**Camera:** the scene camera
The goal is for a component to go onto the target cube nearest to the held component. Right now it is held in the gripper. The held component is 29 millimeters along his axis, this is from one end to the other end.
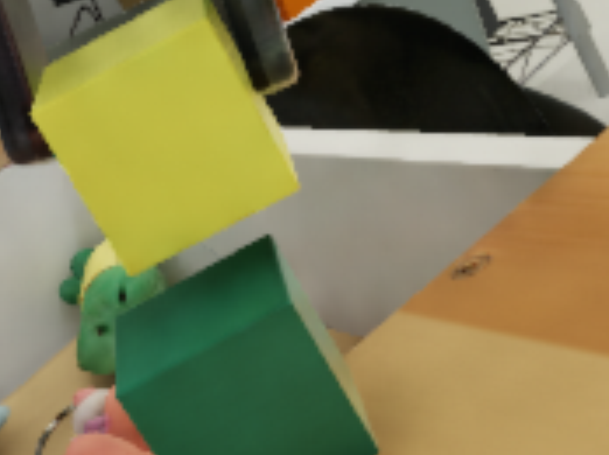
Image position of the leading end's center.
[211, 204]
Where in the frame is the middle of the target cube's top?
[195, 309]
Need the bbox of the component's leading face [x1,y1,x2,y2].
[129, 137, 301, 279]
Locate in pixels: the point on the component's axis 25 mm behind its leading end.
[133, 68]
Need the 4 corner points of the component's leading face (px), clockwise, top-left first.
[132, 217], [285, 137], [301, 190], [129, 279]
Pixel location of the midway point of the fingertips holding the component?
[160, 129]
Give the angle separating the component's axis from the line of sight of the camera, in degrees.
72.8°
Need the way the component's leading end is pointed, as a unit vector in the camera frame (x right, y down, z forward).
[0.46, 0.82, 0.34]
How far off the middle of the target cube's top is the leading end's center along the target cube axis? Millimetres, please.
8.3 mm
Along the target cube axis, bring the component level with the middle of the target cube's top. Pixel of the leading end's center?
[236, 247]
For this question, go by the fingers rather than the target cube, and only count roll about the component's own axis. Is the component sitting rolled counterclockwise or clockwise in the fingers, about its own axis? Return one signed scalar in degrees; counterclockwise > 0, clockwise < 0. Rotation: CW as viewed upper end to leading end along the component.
2.4
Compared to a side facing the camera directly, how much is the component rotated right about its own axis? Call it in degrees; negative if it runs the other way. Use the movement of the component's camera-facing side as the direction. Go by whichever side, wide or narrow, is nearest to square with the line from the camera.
-7.2
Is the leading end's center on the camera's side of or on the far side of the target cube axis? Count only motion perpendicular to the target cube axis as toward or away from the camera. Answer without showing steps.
Far side
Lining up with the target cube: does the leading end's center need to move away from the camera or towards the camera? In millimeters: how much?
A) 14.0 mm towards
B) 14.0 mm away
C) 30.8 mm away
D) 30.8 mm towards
A
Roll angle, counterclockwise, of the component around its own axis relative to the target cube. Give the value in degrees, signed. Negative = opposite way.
-1.4
